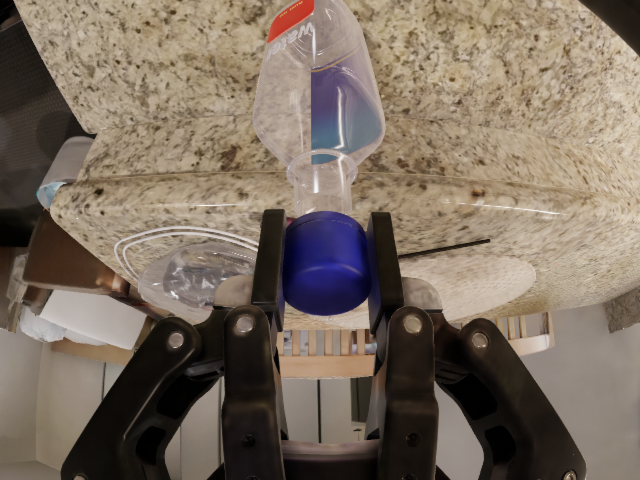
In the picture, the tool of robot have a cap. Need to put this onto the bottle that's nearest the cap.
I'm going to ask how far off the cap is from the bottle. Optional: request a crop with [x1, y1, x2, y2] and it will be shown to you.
[190, 70, 470, 350]
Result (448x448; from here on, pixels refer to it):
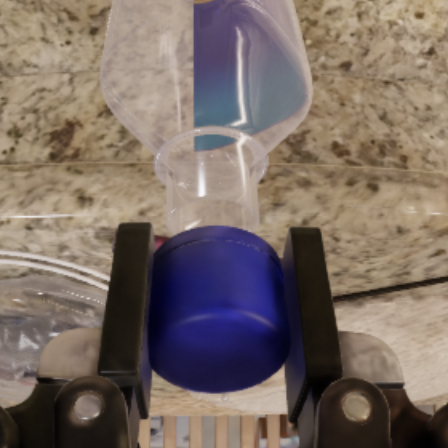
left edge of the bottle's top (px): (165, 223)
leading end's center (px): (214, 275)
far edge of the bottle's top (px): (213, 245)
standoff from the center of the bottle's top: 22 mm
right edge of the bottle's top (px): (260, 221)
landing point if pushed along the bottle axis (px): (212, 197)

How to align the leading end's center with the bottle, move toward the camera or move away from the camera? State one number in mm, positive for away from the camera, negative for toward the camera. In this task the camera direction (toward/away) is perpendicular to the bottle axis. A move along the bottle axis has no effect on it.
11
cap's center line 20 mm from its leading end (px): (217, 346)

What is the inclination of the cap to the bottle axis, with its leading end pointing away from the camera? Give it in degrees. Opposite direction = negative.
17
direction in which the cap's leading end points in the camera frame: [-0.01, -0.72, 0.70]
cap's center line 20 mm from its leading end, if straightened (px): (217, 359)
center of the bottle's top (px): (212, 222)
